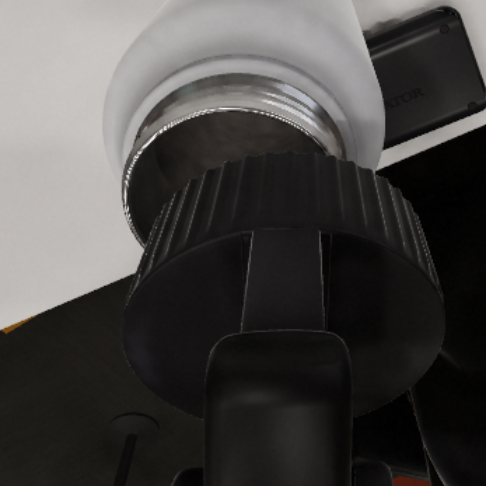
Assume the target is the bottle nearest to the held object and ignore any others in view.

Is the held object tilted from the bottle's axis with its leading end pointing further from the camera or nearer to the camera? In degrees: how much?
nearer, 6°
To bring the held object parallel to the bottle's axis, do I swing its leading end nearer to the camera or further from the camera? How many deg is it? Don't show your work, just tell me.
further, 6°
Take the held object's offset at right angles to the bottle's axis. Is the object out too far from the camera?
Yes
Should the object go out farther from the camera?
No
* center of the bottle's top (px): (235, 204)
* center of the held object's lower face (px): (288, 256)
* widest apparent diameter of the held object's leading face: 274 px
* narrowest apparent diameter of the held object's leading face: 191 px
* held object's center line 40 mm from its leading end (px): (284, 438)
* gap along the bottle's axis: 9.7 mm
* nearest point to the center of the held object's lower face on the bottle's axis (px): (231, 230)
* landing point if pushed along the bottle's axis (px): (289, 229)
